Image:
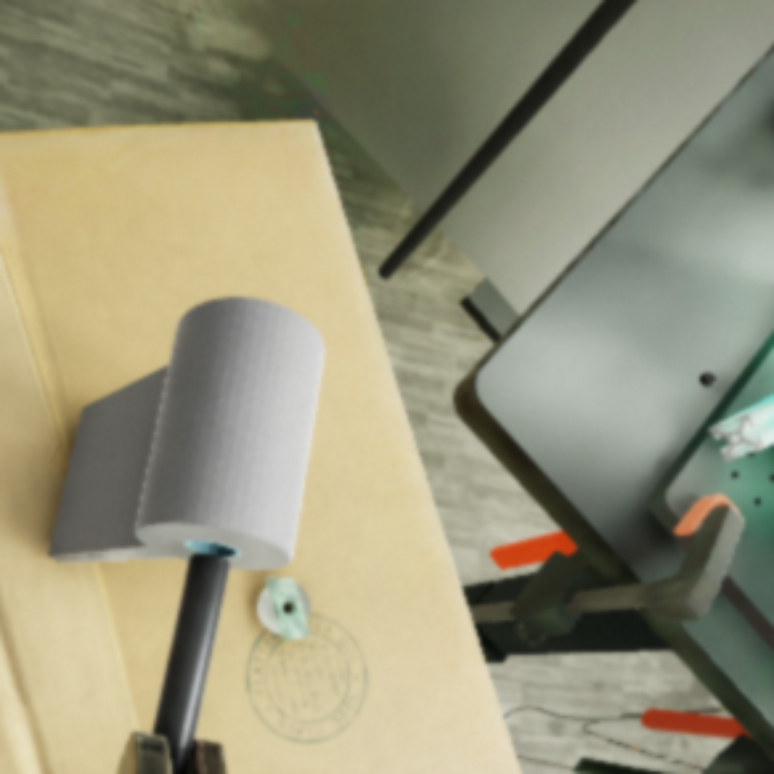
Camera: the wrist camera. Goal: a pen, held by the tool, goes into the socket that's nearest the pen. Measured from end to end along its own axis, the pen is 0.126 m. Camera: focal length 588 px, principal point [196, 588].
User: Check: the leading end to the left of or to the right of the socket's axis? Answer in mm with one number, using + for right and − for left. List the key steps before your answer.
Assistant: Leading end at [211, 555], socket at [212, 549]
Gap along the axis ≈ 1.3 mm
Pushed straight in, it lands at [212, 550]
Its miss has a component of 0.1 px left
Scale that way ≈ 3.96 px/mm
Offset = 0.1 / 3.96 = 0.0 mm
=> 0.0
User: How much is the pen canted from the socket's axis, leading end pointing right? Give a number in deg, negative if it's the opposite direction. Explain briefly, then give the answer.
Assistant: Leading end at [211, 555]
30 mm back along its center line: [187, 672]
If it were straight, that would be at [189, 673]
The difference has a component of 3.0 px left
At about 4.06 px/mm, that's 3.0 / 4.06 = 0.7 mm
Its rear end leans asin(0.7 / 30) = 1° that way, so its leading end points right
=> +1
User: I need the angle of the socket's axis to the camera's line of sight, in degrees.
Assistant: 76°
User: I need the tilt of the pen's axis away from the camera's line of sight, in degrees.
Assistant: 81°
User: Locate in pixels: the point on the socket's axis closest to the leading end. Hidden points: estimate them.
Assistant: [211, 554]
